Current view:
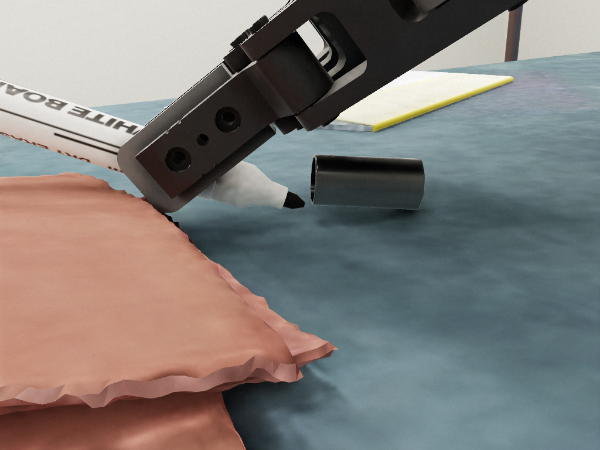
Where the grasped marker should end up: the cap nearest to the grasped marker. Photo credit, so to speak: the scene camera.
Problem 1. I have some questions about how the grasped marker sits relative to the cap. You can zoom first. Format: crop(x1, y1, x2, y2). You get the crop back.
crop(180, 120, 360, 300)
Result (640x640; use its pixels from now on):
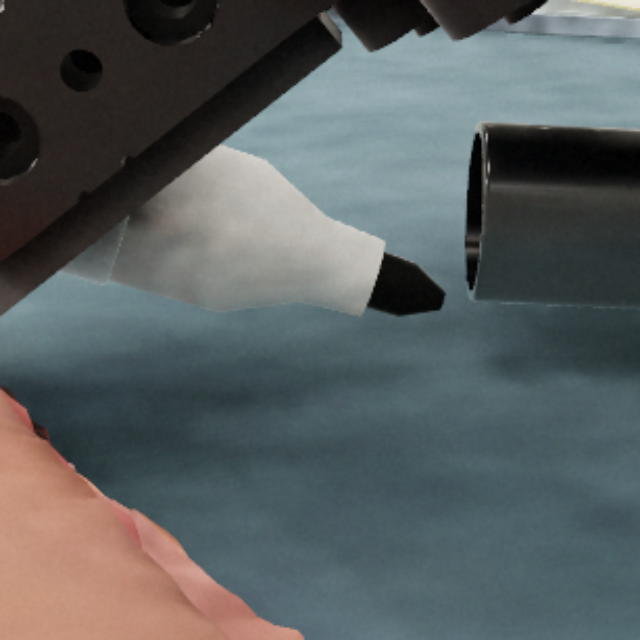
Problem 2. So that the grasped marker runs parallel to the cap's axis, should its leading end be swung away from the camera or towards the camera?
Towards
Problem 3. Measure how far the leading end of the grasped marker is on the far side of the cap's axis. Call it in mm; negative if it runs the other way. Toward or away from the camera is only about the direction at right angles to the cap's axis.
-2.2
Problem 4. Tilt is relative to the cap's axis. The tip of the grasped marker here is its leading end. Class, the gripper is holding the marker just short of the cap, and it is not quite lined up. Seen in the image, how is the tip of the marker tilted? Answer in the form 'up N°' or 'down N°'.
down 15°
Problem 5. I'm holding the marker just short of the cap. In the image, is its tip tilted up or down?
Down
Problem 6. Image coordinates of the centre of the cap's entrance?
(474, 211)
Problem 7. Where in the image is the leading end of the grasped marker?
(442, 301)
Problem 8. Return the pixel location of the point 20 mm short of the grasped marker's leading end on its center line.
(205, 224)
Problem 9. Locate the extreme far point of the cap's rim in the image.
(466, 212)
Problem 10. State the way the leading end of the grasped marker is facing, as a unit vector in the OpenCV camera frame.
[0.94, 0.30, 0.14]
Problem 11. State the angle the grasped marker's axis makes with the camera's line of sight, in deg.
82°
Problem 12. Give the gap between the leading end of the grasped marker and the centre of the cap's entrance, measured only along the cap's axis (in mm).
2.5 mm
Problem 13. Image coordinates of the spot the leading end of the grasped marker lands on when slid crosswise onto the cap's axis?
(443, 210)
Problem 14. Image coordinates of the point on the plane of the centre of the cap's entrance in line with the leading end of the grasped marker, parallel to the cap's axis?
(473, 302)
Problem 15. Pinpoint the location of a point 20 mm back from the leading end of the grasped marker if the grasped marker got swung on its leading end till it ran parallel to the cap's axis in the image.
(194, 290)
